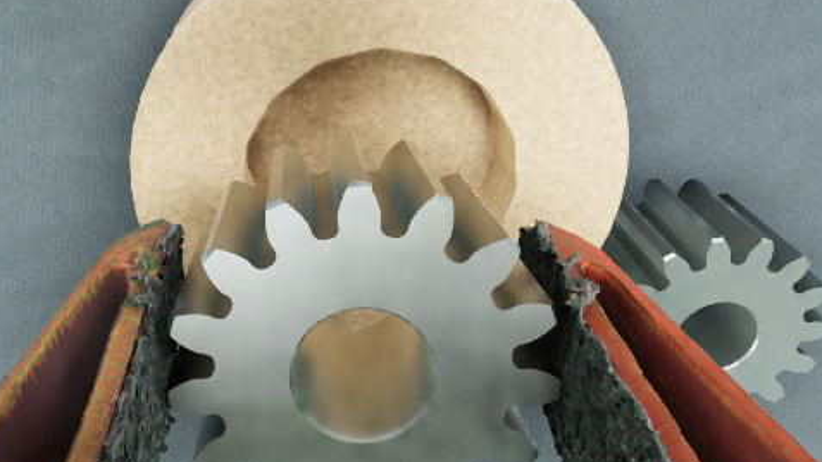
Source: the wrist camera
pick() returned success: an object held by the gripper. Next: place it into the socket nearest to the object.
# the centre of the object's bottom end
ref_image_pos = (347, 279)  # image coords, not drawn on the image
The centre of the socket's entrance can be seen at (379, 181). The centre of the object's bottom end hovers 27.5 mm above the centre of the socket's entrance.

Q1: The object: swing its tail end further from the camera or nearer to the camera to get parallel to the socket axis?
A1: Further
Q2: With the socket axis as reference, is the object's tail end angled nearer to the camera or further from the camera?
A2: Nearer
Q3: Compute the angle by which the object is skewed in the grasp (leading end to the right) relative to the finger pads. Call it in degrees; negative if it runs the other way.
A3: 0
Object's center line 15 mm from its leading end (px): (355, 330)
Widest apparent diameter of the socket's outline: 276 px
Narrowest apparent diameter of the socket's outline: 245 px
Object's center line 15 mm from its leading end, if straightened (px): (358, 349)
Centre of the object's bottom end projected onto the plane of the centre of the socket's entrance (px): (334, 190)
